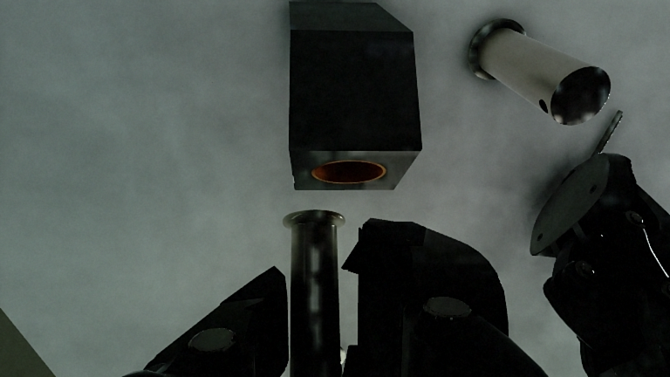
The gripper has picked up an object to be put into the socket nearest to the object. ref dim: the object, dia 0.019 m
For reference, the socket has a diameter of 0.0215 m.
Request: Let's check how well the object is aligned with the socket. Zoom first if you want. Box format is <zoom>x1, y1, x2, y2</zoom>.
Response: <zoom>210, 37, 550, 377</zoom>
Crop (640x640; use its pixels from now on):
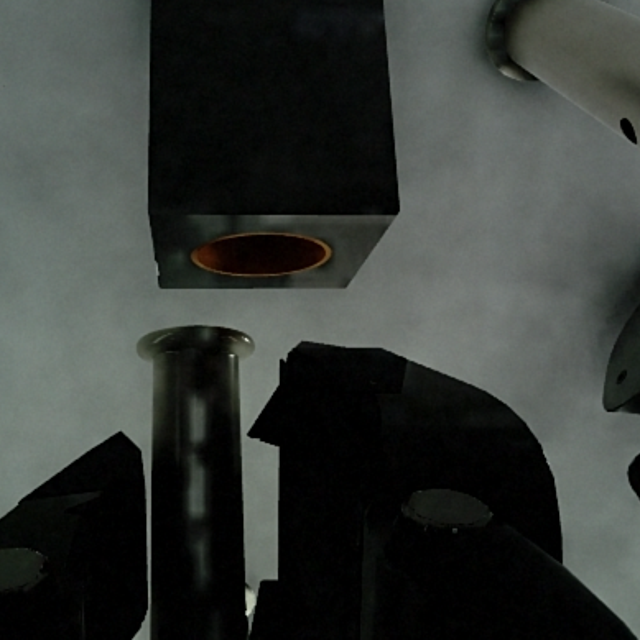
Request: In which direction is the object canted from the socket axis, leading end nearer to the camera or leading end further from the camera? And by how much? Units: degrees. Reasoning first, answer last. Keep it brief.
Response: If it were straight, the object would be seen about 78° from end-on
It's seen about 75° from end-on
Its back end leans 78 - 75 = 3° nearer to the camera, so its leading end points further from the camera
=> 3° further
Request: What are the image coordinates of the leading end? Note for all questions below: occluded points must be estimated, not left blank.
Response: (195, 340)
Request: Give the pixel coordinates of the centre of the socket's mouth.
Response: (261, 256)
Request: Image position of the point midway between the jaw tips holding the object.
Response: (197, 492)
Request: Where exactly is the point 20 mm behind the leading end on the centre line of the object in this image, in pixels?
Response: (196, 467)
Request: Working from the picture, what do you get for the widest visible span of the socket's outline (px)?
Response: 129
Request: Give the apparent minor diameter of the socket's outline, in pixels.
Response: 40
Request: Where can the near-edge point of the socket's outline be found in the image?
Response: (263, 234)
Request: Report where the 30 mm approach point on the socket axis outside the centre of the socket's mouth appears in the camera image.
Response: (266, 438)
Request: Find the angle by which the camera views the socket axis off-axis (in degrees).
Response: 72
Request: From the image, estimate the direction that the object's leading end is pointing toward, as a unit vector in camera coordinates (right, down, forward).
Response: [-0.03, -0.94, 0.33]
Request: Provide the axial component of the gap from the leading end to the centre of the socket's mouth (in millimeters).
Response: 14.3
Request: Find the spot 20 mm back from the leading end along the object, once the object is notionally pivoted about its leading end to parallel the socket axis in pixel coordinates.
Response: (196, 467)
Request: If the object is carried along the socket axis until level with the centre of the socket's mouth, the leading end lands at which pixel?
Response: (195, 255)
